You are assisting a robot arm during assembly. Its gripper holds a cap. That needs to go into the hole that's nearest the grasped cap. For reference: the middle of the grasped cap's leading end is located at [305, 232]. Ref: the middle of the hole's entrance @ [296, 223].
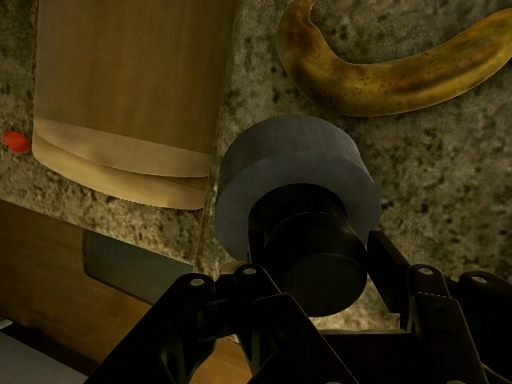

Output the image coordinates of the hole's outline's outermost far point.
[303, 256]
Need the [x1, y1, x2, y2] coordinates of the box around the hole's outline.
[247, 183, 346, 257]
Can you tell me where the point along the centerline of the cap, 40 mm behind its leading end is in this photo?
[318, 283]
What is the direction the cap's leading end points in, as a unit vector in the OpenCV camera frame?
[-0.02, -0.50, 0.86]
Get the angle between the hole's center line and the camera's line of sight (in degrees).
43 degrees
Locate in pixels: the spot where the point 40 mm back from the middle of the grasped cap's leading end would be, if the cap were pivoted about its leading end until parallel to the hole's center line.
[317, 290]
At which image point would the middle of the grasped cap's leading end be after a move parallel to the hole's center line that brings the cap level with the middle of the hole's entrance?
[304, 227]
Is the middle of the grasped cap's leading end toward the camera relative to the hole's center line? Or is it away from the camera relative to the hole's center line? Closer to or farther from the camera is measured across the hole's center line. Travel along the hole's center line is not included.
Away
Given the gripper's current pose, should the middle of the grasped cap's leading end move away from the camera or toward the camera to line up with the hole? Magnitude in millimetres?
Toward, 4.2 mm
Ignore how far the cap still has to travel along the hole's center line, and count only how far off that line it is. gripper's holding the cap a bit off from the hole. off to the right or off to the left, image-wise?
to the right
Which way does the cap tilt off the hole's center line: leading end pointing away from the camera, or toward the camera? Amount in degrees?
Away, 6 degrees
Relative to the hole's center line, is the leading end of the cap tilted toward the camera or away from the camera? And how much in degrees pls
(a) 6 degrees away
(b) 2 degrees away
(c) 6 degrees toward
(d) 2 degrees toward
a
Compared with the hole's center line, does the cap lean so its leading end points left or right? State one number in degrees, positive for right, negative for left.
-1
